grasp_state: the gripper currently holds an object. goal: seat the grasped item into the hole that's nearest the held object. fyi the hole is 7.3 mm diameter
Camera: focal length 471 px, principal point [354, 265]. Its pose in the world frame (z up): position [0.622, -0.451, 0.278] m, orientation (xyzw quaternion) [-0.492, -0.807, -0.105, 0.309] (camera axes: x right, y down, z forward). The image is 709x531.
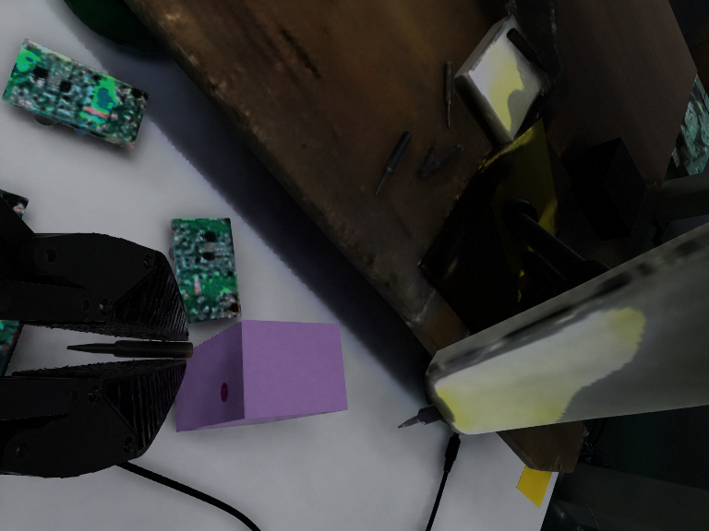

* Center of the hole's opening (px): [224, 392]
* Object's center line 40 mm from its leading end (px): [81, 347]
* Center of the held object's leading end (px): [190, 350]
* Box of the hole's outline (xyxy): [221, 383, 227, 401]
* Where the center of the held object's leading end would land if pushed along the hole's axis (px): [228, 350]
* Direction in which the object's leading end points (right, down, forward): [0.80, 0.13, 0.58]
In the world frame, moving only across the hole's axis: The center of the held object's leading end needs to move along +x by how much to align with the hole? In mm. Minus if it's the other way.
16.6
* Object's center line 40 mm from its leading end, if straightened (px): [81, 349]
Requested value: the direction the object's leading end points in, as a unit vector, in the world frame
[-0.38, 0.92, 0.00]
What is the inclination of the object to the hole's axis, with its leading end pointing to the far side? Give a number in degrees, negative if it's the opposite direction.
0
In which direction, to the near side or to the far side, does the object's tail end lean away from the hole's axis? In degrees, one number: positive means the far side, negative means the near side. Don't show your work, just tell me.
0
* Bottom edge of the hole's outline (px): [224, 401]
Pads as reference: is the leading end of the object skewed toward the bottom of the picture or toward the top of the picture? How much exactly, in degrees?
0°
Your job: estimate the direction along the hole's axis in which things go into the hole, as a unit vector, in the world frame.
[-0.40, 0.92, 0.00]
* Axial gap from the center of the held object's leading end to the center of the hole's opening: 16.6 mm
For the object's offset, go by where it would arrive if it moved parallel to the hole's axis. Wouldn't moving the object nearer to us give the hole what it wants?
No
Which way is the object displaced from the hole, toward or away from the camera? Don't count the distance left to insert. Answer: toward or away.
toward
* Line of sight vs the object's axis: 72°
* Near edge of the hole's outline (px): [227, 392]
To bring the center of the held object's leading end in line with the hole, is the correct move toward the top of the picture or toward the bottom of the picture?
Down
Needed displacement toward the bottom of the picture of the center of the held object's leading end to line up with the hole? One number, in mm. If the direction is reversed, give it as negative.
17.9
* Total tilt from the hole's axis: 1°
